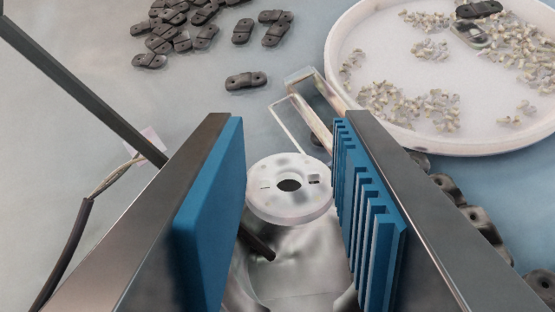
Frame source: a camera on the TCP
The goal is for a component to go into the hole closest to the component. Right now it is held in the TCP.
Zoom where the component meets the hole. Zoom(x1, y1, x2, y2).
zoom(100, 32, 380, 312)
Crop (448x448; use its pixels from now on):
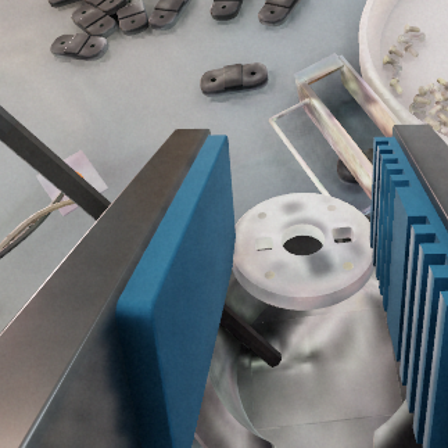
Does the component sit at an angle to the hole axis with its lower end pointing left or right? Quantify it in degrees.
Left, 9 deg
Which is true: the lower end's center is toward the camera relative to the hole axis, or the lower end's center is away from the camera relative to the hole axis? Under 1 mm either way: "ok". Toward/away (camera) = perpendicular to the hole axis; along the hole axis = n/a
Away
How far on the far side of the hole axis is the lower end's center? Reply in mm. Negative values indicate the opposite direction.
12.0
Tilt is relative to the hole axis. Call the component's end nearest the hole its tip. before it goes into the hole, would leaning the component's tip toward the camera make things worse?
yes
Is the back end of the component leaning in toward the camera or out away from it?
away
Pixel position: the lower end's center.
(302, 250)
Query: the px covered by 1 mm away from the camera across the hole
5.6
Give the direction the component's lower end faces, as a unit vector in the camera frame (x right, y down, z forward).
[0.04, 0.75, 0.66]
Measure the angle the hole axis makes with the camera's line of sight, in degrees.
20 deg
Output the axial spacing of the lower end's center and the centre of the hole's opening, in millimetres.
6.2 mm
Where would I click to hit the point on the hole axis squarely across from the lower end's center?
(306, 317)
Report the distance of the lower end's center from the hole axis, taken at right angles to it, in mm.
12.3 mm
